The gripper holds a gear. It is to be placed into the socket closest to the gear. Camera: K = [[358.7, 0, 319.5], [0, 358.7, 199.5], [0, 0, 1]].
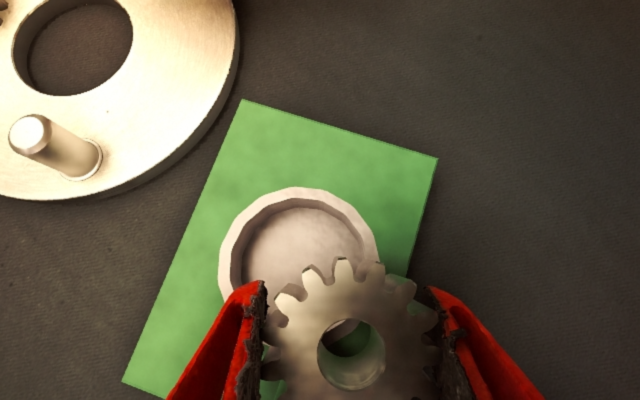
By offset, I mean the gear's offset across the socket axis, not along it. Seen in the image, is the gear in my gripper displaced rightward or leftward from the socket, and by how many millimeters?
Rightward, 14.1 mm
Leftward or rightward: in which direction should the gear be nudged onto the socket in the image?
Leftward
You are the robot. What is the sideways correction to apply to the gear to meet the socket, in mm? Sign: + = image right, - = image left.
-14.1 mm
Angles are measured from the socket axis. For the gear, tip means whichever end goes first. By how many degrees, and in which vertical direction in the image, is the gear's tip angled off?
5° up
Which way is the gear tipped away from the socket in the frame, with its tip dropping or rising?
rising
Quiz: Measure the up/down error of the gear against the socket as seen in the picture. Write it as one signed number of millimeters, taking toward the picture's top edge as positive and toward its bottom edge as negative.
-18.8 mm
